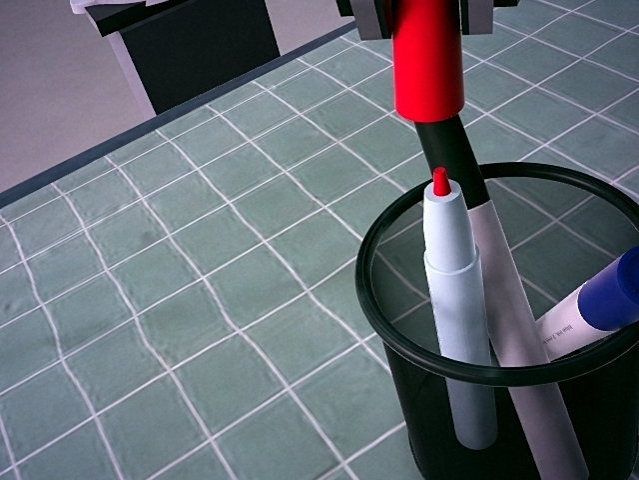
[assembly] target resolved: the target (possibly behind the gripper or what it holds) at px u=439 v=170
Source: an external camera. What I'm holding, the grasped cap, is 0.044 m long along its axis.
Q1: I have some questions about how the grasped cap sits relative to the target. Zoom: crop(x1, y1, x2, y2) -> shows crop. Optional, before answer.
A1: crop(340, 0, 610, 270)
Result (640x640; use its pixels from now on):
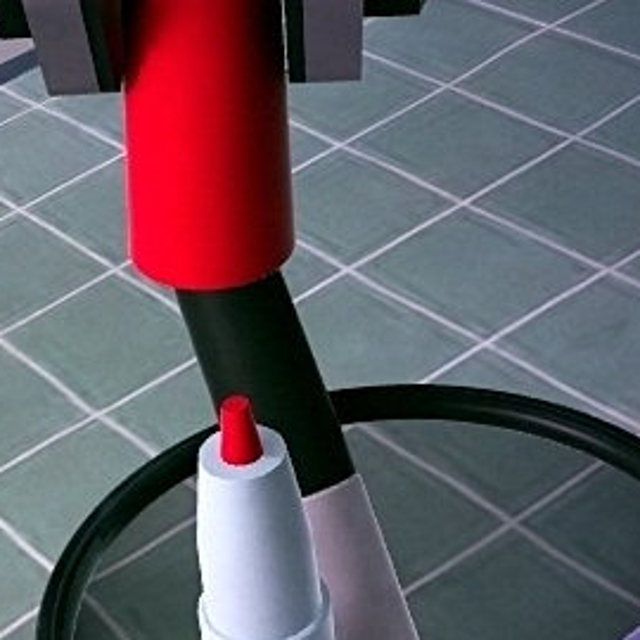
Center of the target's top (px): x=234, y=404
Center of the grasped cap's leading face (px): x=211, y=246
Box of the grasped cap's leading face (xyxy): [129, 204, 295, 291]
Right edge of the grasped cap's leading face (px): x=295, y=237
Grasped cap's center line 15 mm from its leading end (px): x=205, y=113
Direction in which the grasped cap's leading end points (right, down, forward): [0.14, 0.75, 0.65]
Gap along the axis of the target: 21.1 mm
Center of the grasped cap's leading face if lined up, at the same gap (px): x=212, y=246
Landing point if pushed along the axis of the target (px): x=234, y=404
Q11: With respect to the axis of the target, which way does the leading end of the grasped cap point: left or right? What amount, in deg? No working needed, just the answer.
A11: 5° left
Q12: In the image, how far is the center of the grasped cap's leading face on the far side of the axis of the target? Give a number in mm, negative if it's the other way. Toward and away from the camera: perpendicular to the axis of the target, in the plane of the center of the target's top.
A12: 0.0
